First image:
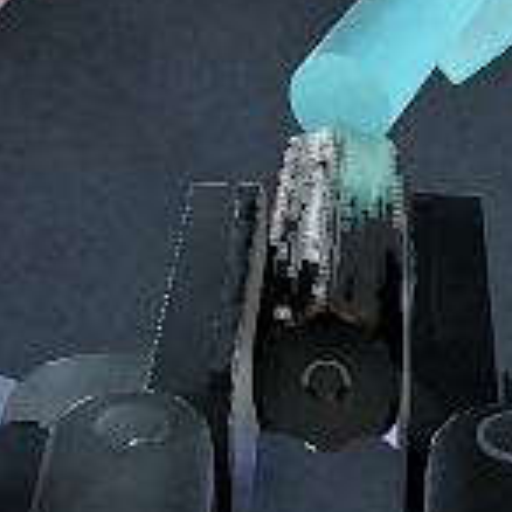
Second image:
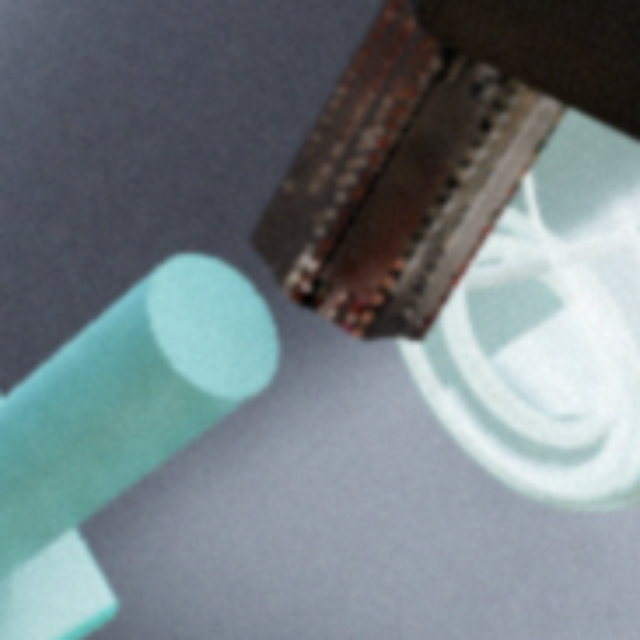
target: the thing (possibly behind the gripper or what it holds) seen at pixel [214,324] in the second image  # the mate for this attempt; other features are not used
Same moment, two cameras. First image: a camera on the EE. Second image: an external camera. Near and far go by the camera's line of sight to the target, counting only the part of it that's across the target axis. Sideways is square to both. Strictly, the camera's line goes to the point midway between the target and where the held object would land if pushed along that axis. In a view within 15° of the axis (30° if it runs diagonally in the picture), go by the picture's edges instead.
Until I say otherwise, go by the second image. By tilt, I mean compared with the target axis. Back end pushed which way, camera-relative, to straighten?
Toward the camera.
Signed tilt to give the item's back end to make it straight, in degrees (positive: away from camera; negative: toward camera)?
-10.2°
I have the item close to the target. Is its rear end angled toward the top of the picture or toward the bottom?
Top
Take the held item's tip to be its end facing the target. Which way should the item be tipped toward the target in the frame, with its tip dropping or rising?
rising
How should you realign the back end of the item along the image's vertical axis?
Tilt it down
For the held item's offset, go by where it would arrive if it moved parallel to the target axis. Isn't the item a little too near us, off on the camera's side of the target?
No
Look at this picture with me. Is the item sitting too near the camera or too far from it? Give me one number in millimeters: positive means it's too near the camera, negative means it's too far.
-5.8 mm
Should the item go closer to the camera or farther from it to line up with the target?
Closer
